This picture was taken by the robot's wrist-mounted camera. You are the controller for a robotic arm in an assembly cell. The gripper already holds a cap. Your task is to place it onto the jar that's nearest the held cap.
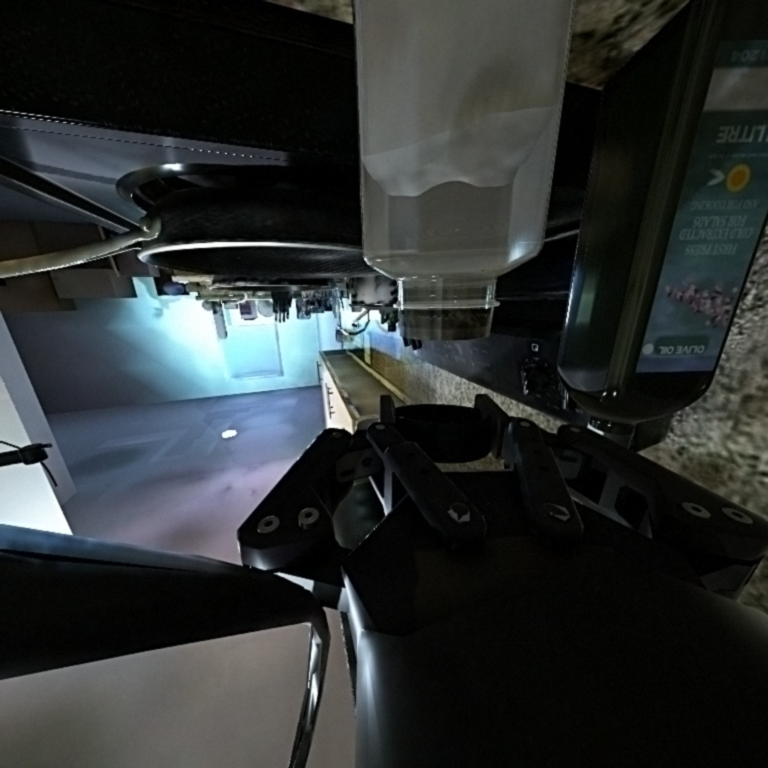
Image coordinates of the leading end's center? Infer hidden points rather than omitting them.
[438, 411]
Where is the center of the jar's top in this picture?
[443, 334]
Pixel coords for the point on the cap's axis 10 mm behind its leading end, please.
[438, 429]
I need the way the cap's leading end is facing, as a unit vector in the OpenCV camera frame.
[0.00, -1.00, -0.09]
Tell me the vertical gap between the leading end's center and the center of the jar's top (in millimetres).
40.5 mm
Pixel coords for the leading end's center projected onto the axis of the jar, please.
[440, 402]
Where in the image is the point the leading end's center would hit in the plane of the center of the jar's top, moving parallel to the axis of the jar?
[441, 338]
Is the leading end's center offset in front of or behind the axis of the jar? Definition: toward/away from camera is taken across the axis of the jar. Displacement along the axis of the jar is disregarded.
in front
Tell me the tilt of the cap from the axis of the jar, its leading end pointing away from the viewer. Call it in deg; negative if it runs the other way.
+12
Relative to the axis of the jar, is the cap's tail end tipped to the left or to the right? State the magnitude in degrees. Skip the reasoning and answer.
right, 1°
